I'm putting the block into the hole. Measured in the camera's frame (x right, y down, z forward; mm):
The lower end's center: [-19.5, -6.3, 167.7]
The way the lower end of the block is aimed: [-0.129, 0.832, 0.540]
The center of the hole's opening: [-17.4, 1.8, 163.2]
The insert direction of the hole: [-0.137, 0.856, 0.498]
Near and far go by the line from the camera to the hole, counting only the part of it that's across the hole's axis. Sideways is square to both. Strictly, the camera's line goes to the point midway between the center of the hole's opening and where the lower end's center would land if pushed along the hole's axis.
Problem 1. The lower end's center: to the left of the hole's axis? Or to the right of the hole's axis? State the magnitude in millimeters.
Left, 2.3 mm
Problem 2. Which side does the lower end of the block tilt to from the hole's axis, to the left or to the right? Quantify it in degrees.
Right, 1°
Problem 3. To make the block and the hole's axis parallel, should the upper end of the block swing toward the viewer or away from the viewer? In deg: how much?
Away, 3°
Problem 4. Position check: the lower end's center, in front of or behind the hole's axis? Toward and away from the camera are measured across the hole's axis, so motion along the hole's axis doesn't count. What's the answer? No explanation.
Behind
